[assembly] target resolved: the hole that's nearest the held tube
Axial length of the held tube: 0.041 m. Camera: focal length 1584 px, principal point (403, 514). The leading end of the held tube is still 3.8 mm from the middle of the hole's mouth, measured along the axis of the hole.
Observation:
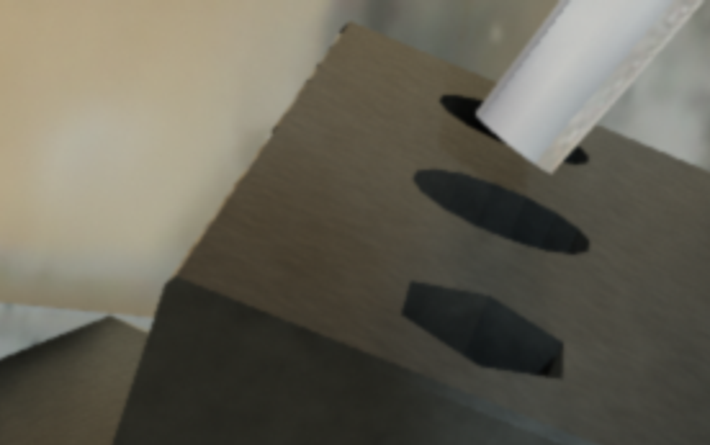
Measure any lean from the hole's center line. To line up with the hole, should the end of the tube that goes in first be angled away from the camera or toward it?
away
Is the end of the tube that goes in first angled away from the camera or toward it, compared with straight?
toward
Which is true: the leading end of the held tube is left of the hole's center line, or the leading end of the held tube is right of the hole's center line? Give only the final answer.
left
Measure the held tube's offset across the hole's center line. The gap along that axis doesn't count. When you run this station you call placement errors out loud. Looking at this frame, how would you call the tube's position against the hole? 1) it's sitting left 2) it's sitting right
1
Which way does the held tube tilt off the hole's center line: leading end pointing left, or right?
left
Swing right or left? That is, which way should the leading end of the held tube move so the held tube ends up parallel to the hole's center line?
right
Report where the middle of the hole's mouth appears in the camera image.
(502, 210)
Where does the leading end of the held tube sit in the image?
(512, 144)
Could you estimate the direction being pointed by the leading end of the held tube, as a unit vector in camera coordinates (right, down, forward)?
[-0.62, 0.70, 0.36]
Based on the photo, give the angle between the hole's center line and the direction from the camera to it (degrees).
74
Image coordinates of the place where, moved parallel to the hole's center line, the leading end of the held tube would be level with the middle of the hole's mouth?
(490, 196)
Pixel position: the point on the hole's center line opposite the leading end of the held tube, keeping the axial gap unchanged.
(525, 158)
